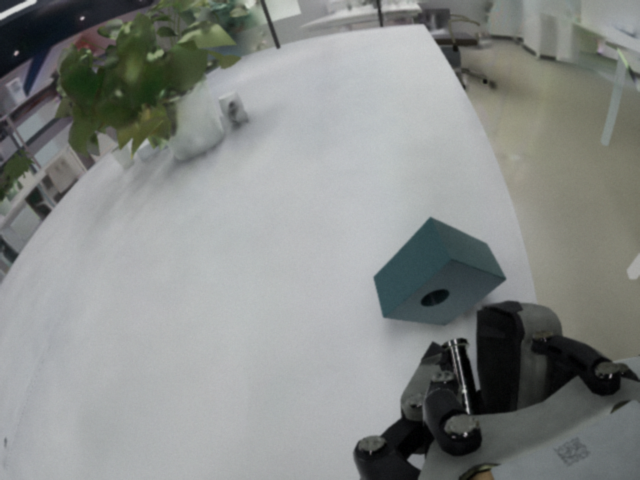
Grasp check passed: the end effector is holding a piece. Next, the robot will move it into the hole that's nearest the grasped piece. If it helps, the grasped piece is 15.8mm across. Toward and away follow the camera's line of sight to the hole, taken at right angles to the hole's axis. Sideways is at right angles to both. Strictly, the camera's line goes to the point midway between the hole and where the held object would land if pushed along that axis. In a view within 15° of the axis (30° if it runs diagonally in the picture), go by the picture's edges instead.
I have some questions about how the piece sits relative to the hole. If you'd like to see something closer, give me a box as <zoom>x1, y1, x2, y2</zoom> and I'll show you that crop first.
<zoom>360, 220, 590, 450</zoom>
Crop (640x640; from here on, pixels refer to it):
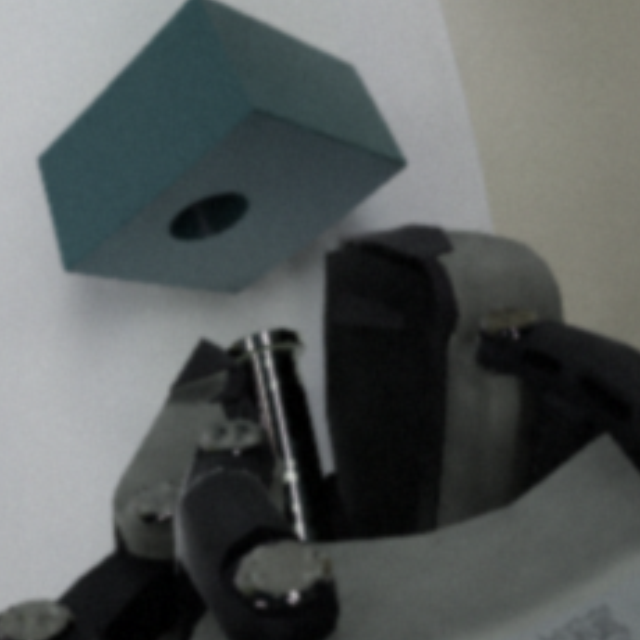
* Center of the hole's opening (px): (209, 217)
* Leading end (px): (261, 346)
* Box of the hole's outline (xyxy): [168, 192, 248, 240]
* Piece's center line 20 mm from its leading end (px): (283, 448)
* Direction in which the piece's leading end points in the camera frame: [0.01, -0.72, 0.69]
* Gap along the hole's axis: 33 mm
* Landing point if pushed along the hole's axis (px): (210, 199)
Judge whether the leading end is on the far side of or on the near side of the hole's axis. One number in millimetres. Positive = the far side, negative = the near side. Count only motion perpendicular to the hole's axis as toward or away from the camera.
-7
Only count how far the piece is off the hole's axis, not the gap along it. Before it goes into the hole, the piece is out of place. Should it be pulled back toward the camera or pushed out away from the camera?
Pushed out
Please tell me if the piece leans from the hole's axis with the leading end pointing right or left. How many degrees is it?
5 degrees right
